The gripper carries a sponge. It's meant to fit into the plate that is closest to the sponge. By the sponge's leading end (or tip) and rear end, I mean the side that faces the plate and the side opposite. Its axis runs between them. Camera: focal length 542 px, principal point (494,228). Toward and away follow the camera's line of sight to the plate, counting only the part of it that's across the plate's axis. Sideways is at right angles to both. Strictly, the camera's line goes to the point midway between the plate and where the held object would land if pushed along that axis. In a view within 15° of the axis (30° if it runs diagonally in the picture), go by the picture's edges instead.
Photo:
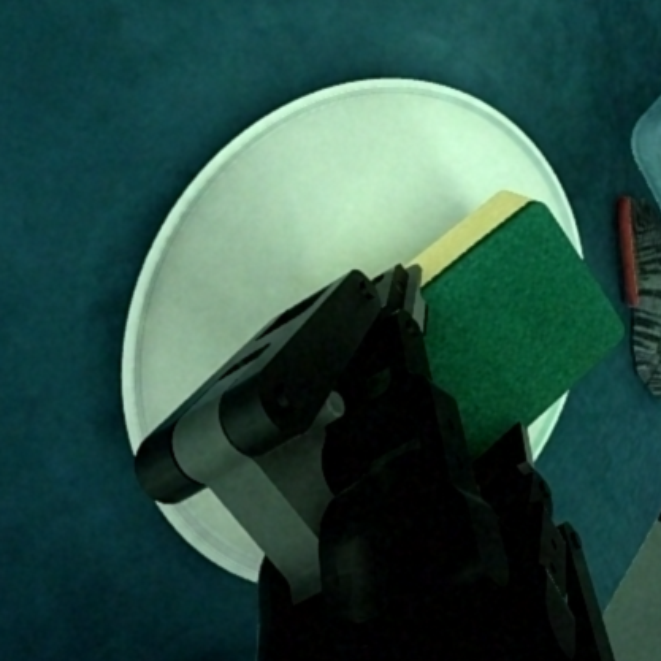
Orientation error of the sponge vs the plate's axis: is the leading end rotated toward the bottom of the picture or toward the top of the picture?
up

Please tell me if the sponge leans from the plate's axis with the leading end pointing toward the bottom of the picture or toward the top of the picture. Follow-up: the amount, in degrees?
12.1° up

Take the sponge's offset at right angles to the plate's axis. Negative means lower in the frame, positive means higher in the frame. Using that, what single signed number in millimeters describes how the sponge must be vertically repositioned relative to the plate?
-1.9 mm

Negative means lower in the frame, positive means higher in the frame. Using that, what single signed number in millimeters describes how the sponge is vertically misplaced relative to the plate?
+1.9 mm

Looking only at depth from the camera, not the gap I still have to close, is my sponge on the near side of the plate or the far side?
It's on the near side.

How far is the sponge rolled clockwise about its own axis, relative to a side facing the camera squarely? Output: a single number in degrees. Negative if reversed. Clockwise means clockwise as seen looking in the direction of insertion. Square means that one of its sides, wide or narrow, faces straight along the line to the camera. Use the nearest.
2.0

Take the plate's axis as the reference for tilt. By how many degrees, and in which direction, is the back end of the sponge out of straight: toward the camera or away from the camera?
12.7°, toward the camera

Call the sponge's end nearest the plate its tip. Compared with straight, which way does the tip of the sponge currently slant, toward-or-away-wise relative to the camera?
Away from the camera

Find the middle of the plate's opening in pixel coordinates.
(420,332)

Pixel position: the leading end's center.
(444,336)

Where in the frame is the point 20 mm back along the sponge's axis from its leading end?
(461,356)

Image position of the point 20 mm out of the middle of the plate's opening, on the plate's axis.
(449,343)

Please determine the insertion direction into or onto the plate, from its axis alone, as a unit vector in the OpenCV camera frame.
[-0.63, -0.07, 0.77]

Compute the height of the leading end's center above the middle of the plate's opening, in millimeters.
18.1

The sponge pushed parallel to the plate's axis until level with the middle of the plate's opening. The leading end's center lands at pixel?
(419,326)

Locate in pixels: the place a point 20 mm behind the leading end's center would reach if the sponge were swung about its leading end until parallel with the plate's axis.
(476,349)
